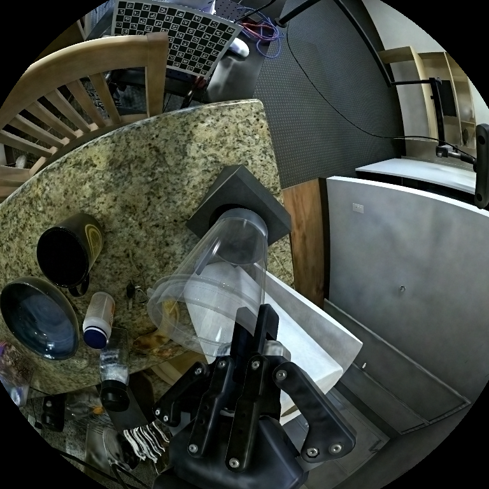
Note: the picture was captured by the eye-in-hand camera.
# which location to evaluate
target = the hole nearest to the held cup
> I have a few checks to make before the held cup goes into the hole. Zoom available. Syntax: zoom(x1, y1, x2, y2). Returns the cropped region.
zoom(170, 150, 390, 370)
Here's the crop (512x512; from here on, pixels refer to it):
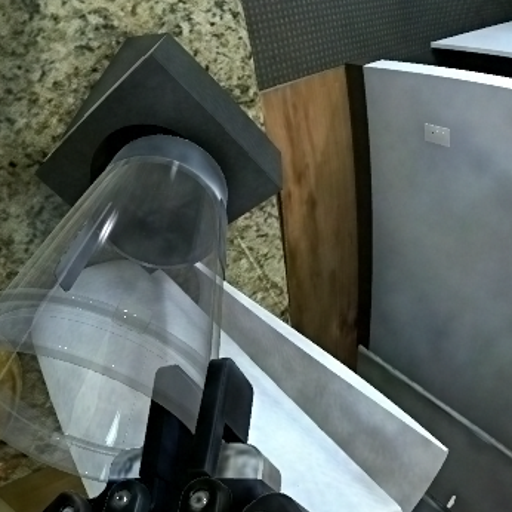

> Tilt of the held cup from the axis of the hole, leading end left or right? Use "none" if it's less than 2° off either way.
none

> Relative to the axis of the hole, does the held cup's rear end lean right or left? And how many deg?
Left, 1°

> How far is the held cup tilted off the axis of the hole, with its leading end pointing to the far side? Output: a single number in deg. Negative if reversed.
0
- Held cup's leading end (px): (166, 188)
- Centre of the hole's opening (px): (149, 181)
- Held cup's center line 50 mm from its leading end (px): (146, 240)
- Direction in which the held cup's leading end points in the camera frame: [0.19, -0.58, 0.79]
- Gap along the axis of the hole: 6.3 mm
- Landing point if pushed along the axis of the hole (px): (168, 183)
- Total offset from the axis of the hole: 11.9 mm
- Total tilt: 1°
